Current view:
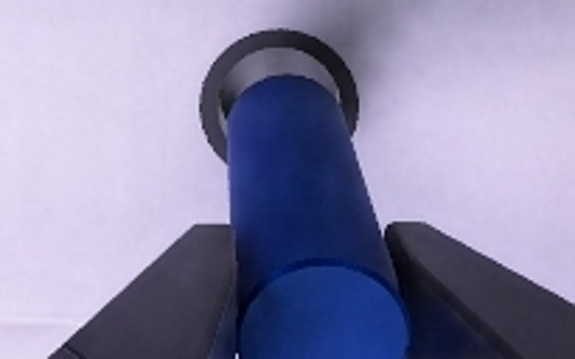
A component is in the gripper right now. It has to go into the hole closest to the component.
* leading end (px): [285, 128]
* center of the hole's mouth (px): [278, 107]
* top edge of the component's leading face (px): [286, 72]
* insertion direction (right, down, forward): [0.06, -0.16, 0.99]
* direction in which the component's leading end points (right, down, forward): [0.01, -0.30, 0.95]
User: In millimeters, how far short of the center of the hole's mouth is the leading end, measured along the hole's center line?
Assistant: Unclear from nearly end-on: probably 0 to 11 mm. A side view would settle it.
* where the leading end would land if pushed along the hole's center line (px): [284, 121]
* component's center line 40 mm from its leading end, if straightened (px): [296, 232]
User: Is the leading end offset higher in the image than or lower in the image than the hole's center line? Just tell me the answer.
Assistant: lower
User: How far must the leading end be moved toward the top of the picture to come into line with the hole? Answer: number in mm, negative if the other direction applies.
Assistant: 2.0
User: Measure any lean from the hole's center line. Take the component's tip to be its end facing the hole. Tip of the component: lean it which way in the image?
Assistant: Right
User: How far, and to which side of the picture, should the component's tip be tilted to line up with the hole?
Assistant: 3° to the right
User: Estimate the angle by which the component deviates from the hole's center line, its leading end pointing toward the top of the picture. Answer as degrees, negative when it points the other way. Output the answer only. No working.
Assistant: 8
